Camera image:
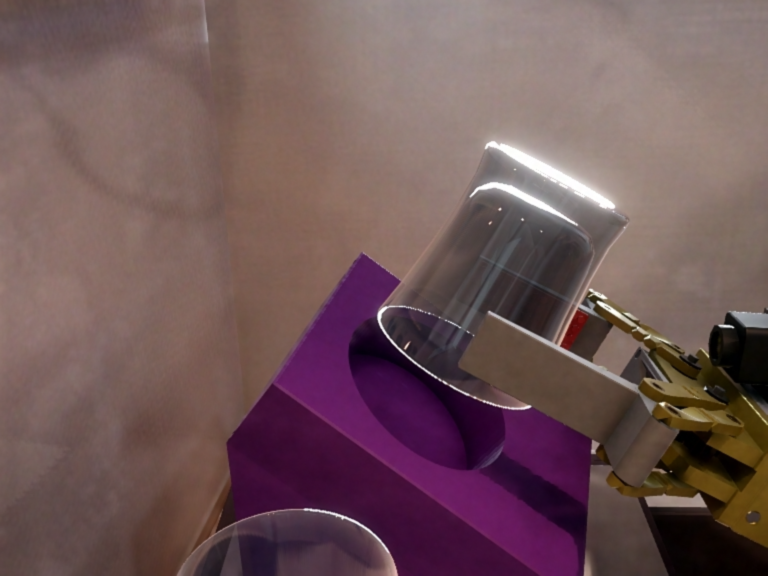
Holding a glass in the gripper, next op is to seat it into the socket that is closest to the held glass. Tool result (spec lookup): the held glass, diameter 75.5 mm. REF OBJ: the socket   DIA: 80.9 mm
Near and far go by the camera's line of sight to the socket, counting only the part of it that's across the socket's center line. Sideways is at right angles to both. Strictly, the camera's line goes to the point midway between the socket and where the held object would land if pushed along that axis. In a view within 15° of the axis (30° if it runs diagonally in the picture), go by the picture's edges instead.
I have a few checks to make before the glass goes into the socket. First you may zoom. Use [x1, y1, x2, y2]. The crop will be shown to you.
[260, 60, 700, 500]
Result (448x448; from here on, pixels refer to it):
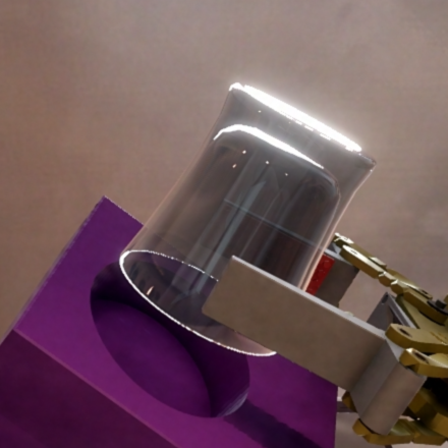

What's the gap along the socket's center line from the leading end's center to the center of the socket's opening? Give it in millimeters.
19 mm

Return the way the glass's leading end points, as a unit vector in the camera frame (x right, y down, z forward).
[-0.45, 0.85, 0.28]

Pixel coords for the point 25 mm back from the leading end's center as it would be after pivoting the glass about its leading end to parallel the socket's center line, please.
(237, 261)

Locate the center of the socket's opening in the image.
(172, 333)

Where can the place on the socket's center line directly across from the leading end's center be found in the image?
(199, 305)

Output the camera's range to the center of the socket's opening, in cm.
33.8 cm

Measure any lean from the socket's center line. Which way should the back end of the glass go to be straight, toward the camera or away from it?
Toward the camera, by 13°.

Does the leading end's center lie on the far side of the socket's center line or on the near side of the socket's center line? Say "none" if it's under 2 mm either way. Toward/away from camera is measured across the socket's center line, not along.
Far side

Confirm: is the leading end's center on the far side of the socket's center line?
Yes

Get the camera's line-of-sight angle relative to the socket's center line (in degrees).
55°

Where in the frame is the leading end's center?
(200, 299)

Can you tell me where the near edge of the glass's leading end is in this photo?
(173, 320)

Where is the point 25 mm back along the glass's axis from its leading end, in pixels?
(230, 249)

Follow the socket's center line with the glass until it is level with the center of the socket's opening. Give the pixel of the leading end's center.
(173, 327)
